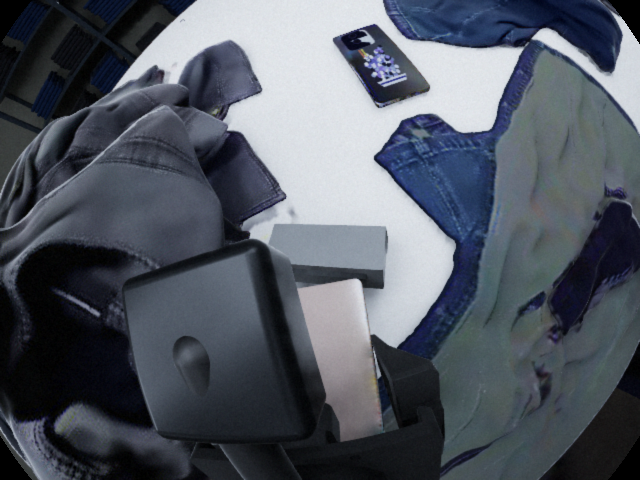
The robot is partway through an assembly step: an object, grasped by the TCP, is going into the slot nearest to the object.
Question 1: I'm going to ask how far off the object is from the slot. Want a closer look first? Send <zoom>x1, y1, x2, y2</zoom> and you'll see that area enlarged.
<zoom>220, 200, 450, 430</zoom>
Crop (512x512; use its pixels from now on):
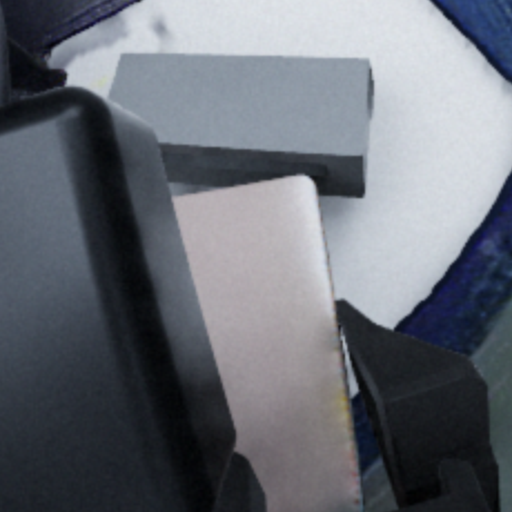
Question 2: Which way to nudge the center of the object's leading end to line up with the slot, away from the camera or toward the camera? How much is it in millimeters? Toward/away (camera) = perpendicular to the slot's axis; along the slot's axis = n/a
Hard to tell from this view: probably between 6 mm toward and 4 mm away. A closer look or another angle would help.
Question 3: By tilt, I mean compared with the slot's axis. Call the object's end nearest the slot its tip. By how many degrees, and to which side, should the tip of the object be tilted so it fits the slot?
15° to the right
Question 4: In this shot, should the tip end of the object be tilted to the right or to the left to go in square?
It should be tilted to the right.
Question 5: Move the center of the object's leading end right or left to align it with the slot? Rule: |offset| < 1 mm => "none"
right
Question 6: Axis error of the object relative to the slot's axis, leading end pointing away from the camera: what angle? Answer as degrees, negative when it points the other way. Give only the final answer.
6
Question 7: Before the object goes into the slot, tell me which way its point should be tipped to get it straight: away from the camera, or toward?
Toward
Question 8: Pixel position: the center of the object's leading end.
(219, 192)
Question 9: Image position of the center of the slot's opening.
(231, 163)
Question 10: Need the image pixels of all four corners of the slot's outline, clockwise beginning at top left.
(137, 149), (326, 164), (329, 176), (148, 162)
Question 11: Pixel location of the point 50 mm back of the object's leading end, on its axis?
(232, 330)
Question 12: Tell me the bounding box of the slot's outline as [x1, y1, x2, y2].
[137, 149, 329, 176]
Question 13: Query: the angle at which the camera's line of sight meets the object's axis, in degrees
67 degrees
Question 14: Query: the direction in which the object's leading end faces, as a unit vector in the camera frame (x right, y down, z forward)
[-0.09, -0.83, 0.55]
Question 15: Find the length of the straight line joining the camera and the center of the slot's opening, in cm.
21.3 cm
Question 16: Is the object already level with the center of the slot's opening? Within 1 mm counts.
no
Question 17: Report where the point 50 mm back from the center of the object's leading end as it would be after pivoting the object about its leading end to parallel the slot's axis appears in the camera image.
(192, 330)
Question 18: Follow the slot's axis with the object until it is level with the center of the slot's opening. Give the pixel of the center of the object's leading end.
(225, 161)
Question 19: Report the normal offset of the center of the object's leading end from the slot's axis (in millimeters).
3 mm
